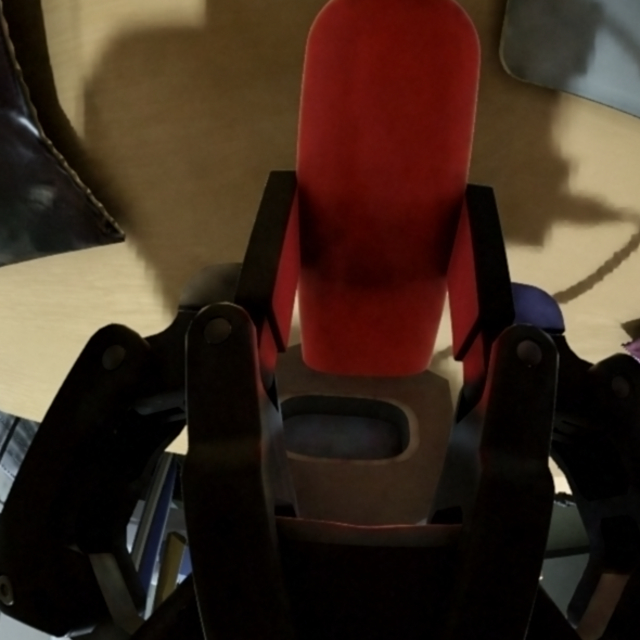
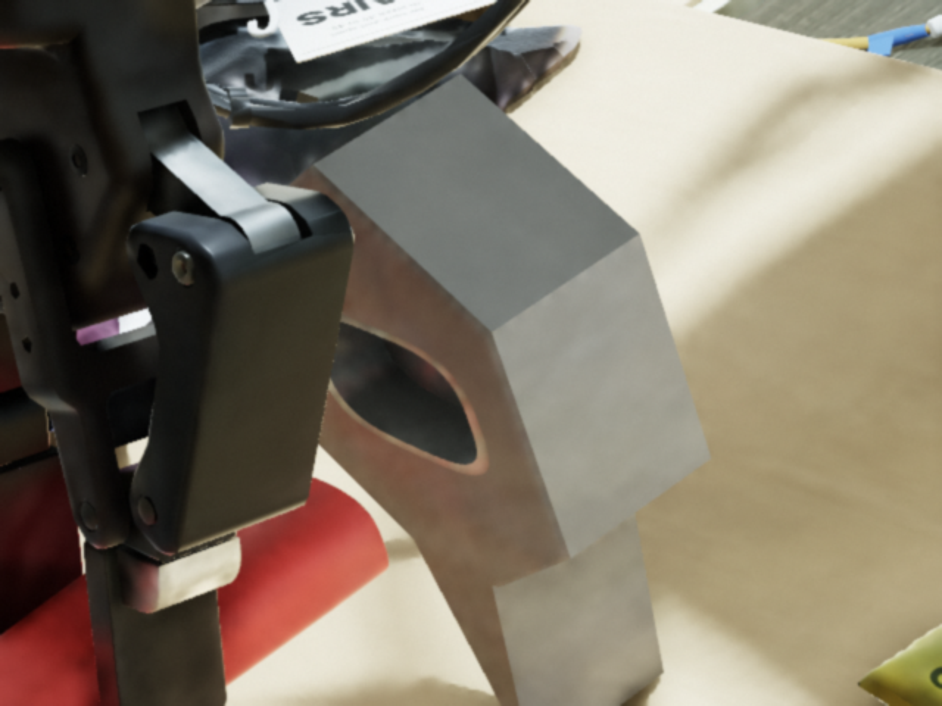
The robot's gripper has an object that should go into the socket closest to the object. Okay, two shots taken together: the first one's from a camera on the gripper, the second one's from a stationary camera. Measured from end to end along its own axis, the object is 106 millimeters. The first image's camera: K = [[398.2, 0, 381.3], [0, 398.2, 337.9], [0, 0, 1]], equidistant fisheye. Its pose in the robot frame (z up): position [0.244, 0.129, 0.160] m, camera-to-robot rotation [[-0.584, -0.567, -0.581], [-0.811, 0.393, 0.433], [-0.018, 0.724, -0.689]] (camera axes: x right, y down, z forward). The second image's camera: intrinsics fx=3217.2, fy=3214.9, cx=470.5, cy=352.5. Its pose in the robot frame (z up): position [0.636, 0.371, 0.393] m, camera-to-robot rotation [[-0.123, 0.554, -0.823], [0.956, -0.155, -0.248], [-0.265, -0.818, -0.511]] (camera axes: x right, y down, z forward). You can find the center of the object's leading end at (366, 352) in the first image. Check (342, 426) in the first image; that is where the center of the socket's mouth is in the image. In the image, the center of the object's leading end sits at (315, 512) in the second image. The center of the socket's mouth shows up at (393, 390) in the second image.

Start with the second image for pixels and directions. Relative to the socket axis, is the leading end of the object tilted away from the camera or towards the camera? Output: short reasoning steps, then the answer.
If it were straight, the object would be seen about 69° from end-on
It's seen about 65° from end-on
Its tail end leans 69 - 65 = 4° towards the camera, so its leading end points away from the camera
Final answer: Away

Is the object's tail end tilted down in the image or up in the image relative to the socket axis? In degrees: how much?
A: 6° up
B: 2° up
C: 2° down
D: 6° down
C

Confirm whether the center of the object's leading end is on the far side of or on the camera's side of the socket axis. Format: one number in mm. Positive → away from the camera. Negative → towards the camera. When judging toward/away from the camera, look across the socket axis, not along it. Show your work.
The second image: leading end at (315, 512), socket at (393, 390)
The first image: leading end at (366, 352), socket at (342, 426)
Let g be the gap along the axis, d the offset away from the second image's camera, and s the offset downward in the second image
s ≈ 10.6 mm
In the second image it looks 24.4 mm out along the axis: 0.92 g + 0.39 d = 24.4
In the first image it looks 4.7 mm across the axis (right is positive): 0.8 d - 0.6 s = 4.7
Solving: g = 20.7 mm, d = 13.8 mm
Final answer: 13.8
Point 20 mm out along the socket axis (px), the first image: (346, 393)
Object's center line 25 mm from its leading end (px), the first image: (371, 295)
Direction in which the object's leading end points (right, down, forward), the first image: [-0.08, 0.68, 0.73]
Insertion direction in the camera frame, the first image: [-0.15, 0.68, 0.72]
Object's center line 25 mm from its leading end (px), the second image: (213, 586)
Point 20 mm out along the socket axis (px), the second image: (308, 447)
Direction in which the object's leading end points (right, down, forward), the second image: [0.71, -0.51, 0.48]
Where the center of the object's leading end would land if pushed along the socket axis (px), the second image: (401, 454)
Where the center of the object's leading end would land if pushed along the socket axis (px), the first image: (360, 389)

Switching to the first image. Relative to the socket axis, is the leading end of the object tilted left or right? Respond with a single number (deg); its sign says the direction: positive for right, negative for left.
4
